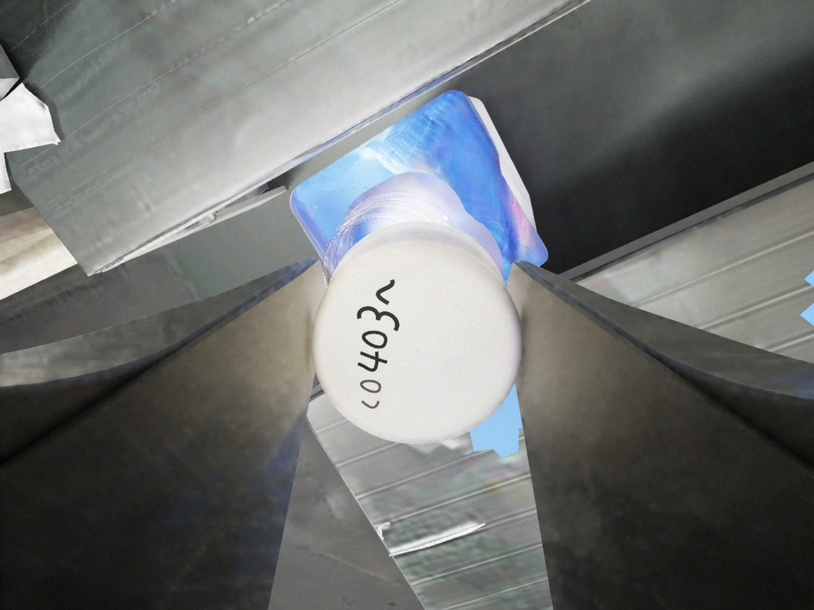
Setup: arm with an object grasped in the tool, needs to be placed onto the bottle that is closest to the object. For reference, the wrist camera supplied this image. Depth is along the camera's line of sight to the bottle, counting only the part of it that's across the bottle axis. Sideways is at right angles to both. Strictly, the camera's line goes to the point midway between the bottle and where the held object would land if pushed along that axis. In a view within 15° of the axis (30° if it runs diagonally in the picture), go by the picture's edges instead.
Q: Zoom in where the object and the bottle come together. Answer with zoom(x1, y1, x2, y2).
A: zoom(190, 120, 620, 550)
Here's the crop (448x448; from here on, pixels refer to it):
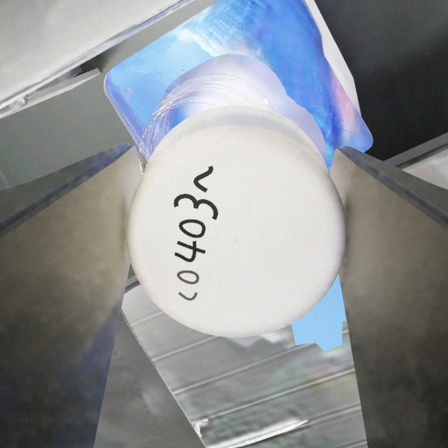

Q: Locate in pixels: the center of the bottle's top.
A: (196, 158)

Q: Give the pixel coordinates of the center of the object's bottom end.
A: (236, 199)

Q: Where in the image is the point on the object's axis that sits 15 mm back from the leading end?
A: (236, 221)

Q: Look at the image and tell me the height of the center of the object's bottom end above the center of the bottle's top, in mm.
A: 29.5

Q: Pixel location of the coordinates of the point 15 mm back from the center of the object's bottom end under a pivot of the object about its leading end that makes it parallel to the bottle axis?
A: (224, 226)

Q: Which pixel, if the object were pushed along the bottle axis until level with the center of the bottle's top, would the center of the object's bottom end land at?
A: (253, 160)

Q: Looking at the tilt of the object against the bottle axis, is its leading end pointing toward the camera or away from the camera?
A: away

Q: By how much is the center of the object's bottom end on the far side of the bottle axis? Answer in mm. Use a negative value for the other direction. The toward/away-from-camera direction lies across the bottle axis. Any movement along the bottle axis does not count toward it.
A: -7.8

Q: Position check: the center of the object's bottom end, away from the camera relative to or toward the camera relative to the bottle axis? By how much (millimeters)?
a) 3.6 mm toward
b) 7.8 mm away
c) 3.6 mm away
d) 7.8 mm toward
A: d

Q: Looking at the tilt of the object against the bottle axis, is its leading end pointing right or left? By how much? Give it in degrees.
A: 5° left

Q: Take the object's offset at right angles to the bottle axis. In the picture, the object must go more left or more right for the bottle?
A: More left

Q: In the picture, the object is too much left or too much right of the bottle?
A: Too much right
